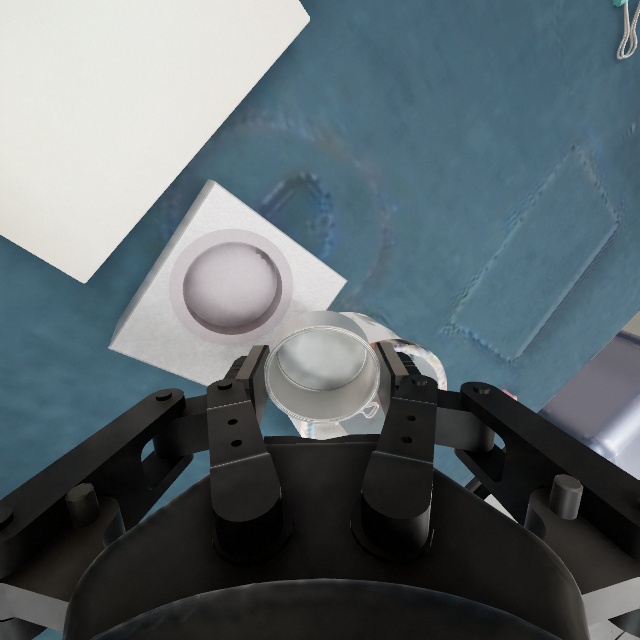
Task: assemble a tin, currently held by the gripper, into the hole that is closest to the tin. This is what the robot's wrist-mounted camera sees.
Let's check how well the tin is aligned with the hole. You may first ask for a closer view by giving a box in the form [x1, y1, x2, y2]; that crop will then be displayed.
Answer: [80, 130, 430, 480]
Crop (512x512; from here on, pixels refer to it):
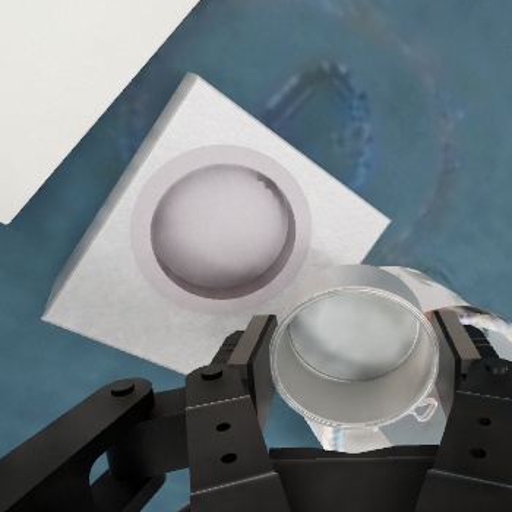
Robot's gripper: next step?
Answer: Tilt the tin's back end 21.2 degrees right, pivoting on its leading end. Move the tin 33.8 mm left and 25.3 mm up in the image. Then slide it straight in.
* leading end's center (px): [353, 326]
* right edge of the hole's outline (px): [295, 226]
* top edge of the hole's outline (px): [219, 163]
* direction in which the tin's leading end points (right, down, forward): [-0.01, -0.43, 0.90]
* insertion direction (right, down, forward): [-0.37, -0.39, 0.85]
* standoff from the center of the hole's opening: 34.5 mm
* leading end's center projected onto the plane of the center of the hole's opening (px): [320, 285]
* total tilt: 21.2 degrees
